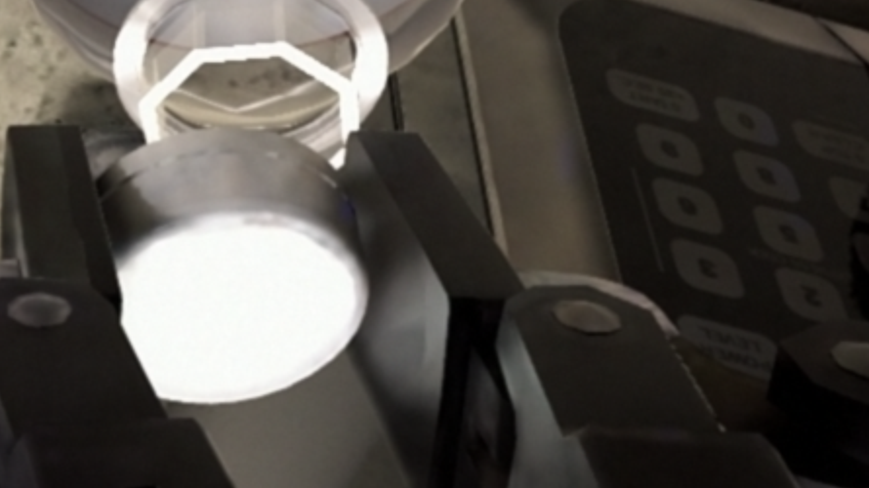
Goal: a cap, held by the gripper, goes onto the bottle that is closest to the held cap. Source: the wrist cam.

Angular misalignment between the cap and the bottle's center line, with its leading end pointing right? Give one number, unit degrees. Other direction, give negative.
-8

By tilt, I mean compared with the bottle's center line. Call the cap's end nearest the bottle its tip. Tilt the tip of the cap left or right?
Right

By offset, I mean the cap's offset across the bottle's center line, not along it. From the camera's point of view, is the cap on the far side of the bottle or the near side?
The far side

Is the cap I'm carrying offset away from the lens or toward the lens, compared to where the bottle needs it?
It's offset away from the lens.

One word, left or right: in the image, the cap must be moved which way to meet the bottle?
right

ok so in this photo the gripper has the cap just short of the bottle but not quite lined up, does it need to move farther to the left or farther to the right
farther to the right

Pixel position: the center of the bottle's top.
(250, 128)

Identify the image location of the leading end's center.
(209, 230)

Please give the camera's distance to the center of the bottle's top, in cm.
17.5 cm

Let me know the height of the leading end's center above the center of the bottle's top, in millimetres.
11

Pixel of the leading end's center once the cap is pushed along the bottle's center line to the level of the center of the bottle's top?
(208, 156)

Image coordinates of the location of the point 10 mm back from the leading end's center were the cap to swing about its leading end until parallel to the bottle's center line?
(209, 304)
